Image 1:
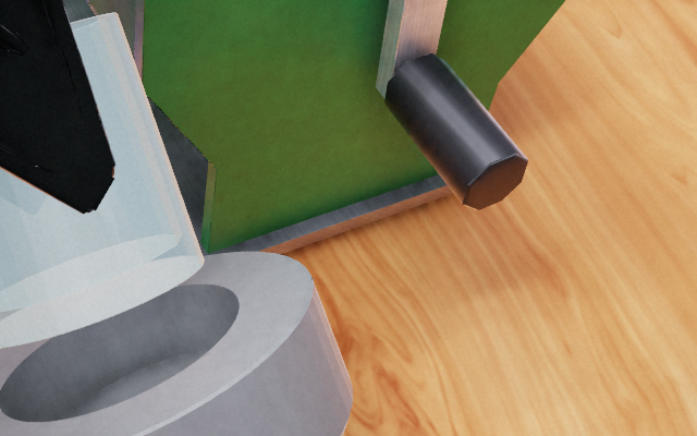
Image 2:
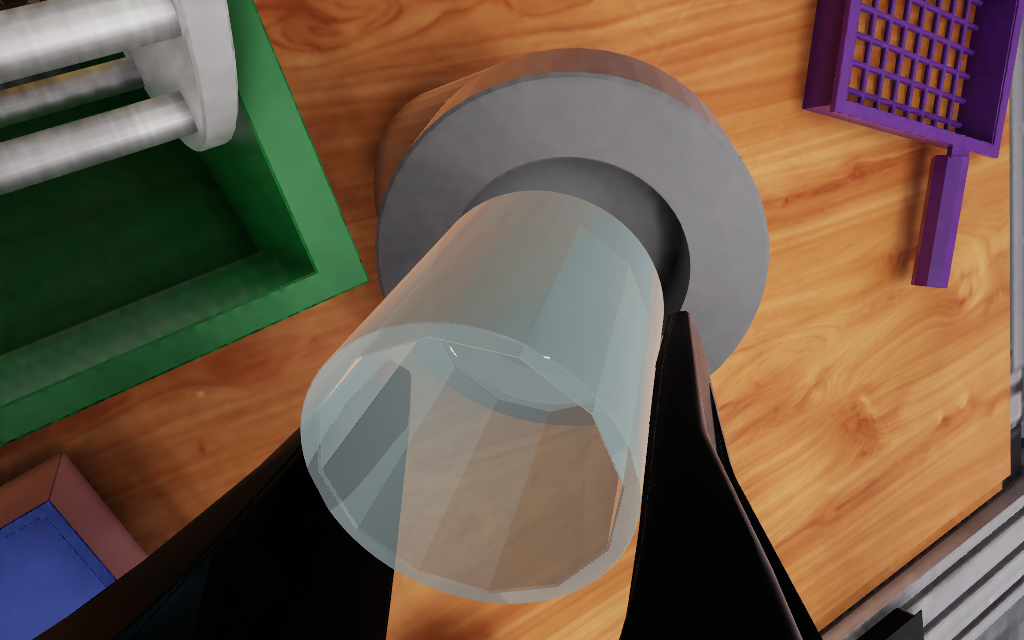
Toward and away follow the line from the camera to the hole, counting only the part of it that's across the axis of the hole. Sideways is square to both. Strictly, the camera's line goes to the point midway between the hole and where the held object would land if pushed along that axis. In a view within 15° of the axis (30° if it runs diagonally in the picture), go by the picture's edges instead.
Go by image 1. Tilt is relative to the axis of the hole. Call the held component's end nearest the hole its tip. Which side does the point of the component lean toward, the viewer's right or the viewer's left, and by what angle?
The viewer's left, 3.9°
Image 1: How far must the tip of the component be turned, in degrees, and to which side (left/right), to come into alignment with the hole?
3.9 degrees, right
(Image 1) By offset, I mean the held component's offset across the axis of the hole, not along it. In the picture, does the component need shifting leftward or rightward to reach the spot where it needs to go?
It needs shifting rightward.
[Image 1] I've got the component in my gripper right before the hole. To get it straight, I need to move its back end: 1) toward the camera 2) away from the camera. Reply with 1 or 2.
1
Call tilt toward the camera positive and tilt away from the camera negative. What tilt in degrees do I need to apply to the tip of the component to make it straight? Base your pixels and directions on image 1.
-8.0°
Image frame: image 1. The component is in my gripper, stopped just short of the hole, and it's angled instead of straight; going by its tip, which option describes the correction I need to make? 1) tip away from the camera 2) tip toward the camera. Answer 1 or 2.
1
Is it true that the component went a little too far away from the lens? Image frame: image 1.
Yes
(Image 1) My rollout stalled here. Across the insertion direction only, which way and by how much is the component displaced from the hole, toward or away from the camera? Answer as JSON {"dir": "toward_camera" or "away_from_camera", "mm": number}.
{"dir": "away_from_camera", "mm": 5.7}
